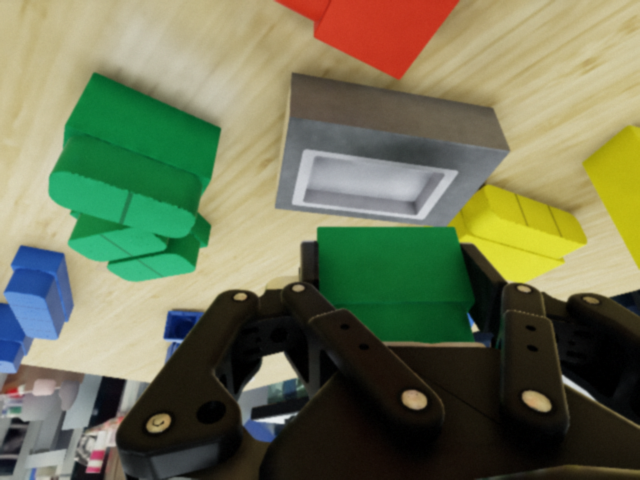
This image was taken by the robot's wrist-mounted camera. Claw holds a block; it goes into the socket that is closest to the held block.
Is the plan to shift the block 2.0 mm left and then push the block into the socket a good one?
No. Swing the block's back end 4° farther from the camera, pivoting on its leading end. Roll it 10° clockwise, as seen from its back end. Then make that move, and slide it straight in.
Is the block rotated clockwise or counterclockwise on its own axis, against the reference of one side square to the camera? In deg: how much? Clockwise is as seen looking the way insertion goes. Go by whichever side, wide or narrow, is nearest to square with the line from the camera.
13° clockwise
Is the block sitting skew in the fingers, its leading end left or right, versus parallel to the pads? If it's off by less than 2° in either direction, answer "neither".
neither
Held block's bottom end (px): [381, 246]
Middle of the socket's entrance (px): [371, 188]
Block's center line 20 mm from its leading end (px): [386, 282]
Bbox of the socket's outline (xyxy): [302, 155, 446, 215]
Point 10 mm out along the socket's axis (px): [372, 203]
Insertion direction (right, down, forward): [-0.01, -0.84, 0.54]
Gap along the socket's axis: 35.7 mm
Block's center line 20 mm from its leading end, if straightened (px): [385, 283]
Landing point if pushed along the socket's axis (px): [374, 190]
